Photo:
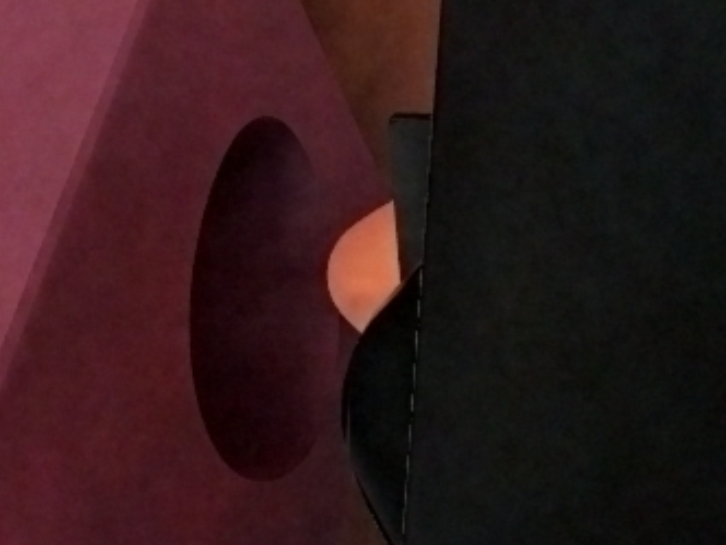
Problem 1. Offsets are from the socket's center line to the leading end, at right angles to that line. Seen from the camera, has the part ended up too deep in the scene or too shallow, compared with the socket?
Too shallow
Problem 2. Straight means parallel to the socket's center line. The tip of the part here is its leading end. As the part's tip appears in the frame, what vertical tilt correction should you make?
Tip tilted down
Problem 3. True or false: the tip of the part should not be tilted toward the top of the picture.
True
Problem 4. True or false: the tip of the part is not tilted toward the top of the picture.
False
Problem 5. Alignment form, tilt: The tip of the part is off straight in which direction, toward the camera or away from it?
The tip is off straight by 5° away from the camera.
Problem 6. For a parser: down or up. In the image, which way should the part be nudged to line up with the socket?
down
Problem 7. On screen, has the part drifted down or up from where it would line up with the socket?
Up
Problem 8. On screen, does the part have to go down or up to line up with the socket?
Down
